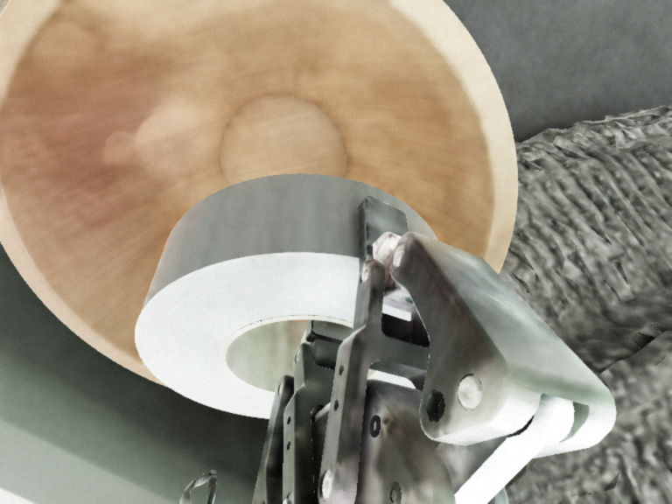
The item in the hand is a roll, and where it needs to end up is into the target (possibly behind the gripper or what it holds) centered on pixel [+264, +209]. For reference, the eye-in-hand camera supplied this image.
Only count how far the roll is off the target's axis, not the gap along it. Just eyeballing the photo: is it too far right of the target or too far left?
It's too far right.

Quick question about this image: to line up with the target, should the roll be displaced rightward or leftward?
It should be displaced leftward.

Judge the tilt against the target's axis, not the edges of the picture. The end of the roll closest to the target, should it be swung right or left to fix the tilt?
It should be swung right.

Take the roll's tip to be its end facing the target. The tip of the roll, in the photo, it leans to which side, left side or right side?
left

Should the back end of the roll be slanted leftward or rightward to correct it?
It should be slanted leftward.

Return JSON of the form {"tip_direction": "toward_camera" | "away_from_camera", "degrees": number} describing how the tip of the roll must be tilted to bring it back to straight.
{"tip_direction": "away_from_camera", "degrees": 14}

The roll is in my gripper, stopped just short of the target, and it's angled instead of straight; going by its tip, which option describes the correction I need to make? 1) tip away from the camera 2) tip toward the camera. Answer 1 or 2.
1

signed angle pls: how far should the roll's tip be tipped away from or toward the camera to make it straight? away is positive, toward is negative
+14°

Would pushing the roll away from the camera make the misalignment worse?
Yes

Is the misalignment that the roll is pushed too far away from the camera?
Yes
